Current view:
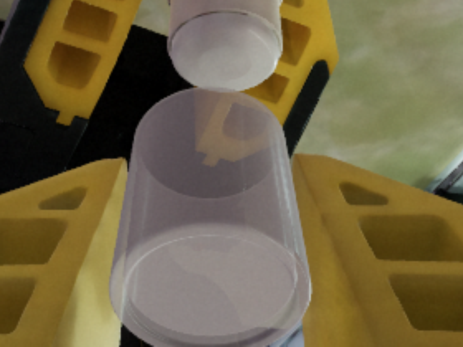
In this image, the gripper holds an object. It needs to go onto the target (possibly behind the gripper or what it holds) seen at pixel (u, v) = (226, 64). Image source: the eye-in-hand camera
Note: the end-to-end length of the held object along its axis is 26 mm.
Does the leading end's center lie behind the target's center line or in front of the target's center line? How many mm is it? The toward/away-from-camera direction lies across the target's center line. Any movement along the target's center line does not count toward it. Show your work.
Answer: Leading end at [209, 146], target at [226, 64]
Gap along the axis ≈ 16.9 mm
Pushed straight on, it lands at [209, 66]
Its miss has a component of 2.1 px away from the viewer
Scale that way ≈ 3.36 px/mm
Offset = 2.1 / 3.36 = 0.6 mm
So: Behind, 0.6 mm
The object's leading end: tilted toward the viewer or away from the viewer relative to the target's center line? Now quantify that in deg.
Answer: Away, 15°
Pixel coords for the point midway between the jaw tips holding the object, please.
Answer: [210, 182]
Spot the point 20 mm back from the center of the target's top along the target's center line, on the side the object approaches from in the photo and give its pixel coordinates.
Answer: [228, 161]
